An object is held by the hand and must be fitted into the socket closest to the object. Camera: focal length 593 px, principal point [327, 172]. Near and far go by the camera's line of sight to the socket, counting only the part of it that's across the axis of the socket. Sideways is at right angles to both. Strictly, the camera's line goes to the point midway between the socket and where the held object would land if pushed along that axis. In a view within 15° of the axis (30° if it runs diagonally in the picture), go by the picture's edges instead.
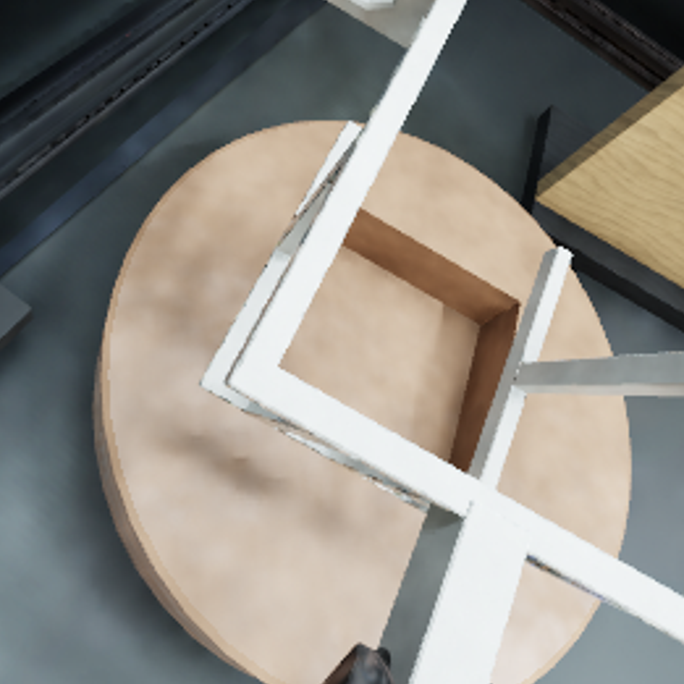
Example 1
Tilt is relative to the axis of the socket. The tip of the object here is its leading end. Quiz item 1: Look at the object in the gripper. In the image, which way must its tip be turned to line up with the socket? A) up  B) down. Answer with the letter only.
B
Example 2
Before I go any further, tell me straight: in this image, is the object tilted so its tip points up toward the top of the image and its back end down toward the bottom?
Yes
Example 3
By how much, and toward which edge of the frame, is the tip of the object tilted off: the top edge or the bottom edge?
7° toward the top edge
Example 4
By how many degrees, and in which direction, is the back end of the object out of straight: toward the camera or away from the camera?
13°, toward the camera
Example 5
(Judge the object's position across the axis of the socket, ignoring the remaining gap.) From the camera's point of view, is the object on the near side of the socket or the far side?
The near side.
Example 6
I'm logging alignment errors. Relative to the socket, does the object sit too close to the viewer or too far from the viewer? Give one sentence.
It sits too close to the viewer.
